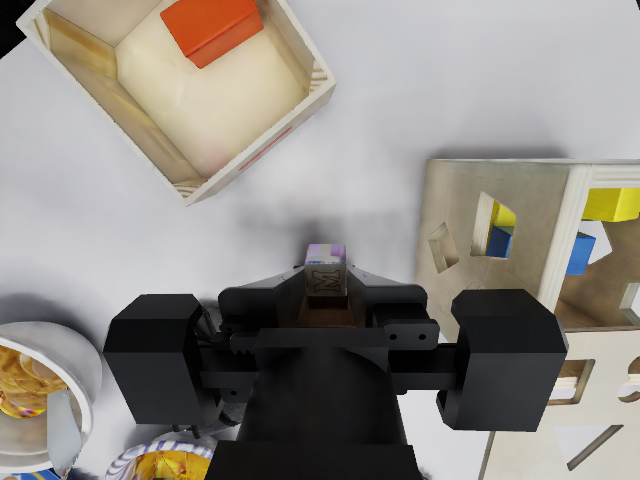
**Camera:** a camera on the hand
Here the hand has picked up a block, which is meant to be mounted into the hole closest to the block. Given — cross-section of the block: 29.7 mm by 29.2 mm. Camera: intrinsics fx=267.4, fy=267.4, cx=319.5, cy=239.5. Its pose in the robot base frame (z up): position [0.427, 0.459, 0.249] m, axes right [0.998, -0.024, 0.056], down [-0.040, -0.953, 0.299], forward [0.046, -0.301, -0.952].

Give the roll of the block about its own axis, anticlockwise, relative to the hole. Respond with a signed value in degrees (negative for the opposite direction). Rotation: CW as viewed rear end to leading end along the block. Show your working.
Across its leading end, its midline runs from (309, 285) to (346, 285)
Matched to the hole, that would run from (309, 285) to (346, 284)
So it's rolled about 1° clockwise
Answer: -1
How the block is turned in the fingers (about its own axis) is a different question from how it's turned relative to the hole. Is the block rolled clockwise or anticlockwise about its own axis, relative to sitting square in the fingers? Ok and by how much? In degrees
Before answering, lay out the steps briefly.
Across its leading end, its midline runs from (309, 285) to (346, 285)
Square in the fingers, that would run from (309, 285) to (346, 284)
So it's rolled about 1° clockwise
Answer: Clockwise, 1°
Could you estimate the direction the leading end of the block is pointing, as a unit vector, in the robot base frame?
[0.03, -0.99, -0.17]
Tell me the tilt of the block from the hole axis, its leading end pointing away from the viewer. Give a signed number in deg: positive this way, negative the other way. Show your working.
If it were straight, the block would be seen about 63° from end-on
It's seen about 53° from end-on
Its rear end leans 63 - 53 = 10° toward the viewer, so its leading end points away from the viewer
Answer: 10
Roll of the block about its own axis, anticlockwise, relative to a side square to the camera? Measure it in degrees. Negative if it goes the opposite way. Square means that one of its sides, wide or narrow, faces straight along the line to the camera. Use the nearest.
-4
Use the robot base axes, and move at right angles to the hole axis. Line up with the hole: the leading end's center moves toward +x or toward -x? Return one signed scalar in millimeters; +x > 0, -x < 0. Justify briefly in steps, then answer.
Move to the right ≈ -0.2 mm, along [1.00, 0.00, 0.07]
Move away from the viewer ≈ -10.2 mm, along [0.07, 0.00, -1.00]
x: -0.2 × 1.0 + -10.2 × 0.07 = -0.9 mm
Answer: -0.9
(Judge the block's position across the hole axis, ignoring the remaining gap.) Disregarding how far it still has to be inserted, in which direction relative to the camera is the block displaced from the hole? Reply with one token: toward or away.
away
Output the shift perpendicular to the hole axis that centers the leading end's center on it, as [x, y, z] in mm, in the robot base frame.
[-1.0, 0.0, 10.2]
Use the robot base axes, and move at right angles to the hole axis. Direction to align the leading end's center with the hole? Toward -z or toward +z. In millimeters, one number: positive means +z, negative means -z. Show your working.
Move to the right ≈ -0.2 mm, along [1.00, 0.00, 0.07]
Move away from the viewer ≈ -10.2 mm, along [0.07, 0.00, -1.00]
z: -0.2 × 0.07 + -10.2 × -1.0 = 10.2 mm
Answer: 10.2
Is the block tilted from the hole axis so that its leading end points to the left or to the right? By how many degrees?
Right, 1°
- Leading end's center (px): (327, 285)
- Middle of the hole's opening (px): (327, 297)
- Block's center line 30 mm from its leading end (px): (326, 252)
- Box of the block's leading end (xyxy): [307, 274, 346, 297]
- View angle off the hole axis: 60°
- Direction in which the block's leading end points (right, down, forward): [0.05, 0.89, 0.46]
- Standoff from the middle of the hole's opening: 5.5 mm
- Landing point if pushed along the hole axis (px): (327, 291)
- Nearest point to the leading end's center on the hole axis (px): (327, 291)
